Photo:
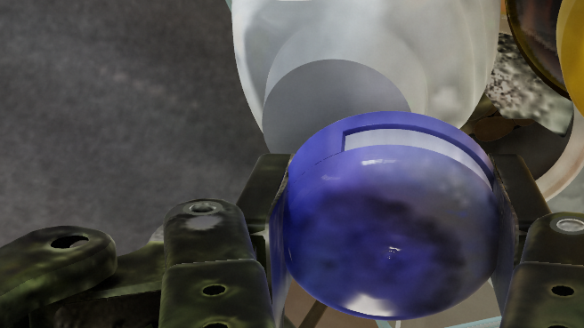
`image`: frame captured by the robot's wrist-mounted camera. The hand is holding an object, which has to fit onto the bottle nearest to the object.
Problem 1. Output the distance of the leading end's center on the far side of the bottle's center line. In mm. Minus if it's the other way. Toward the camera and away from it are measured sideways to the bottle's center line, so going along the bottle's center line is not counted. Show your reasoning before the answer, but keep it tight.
Leading end at [391, 194], bottle at [337, 129]
Gap along the axis ≈ 11.9 mm
Pushed straight on, it lands at [396, 161]
Its miss has a component of 18.9 px to the far side
Scale that way ≈ 4.34 px/mm
Offset = 18.9 / 4.34 = 4.4 mm
Answer: 4.4
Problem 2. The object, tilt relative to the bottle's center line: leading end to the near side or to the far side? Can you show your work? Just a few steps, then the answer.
Leading end at [391, 194]
10 mm back along its center line: [390, 233]
If it were straight, that would be at [386, 225]
The difference has a component of 7.2 px to the far side
At about 4.64 px/mm, that's 7.2 / 4.64 = 1.6 mm
Its back end leans asin(1.6 / 10) = 9° that way, so its leading end points to the near side
Answer: Near side
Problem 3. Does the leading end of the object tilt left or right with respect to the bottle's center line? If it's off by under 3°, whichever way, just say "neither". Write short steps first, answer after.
Leading end at [391, 194]
10 mm back along its center line: [390, 233]
If it were straight, that would be at [386, 225]
The difference has a component of 6.0 px right
At about 5.63 px/mm, that's 6.0 / 5.63 = 1.1 mm
Its back end leans asin(1.1 / 10) = 6° that way, so its leading end points left
Answer: Left
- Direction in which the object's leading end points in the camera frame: [0.01, -0.58, 0.81]
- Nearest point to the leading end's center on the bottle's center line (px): [328, 160]
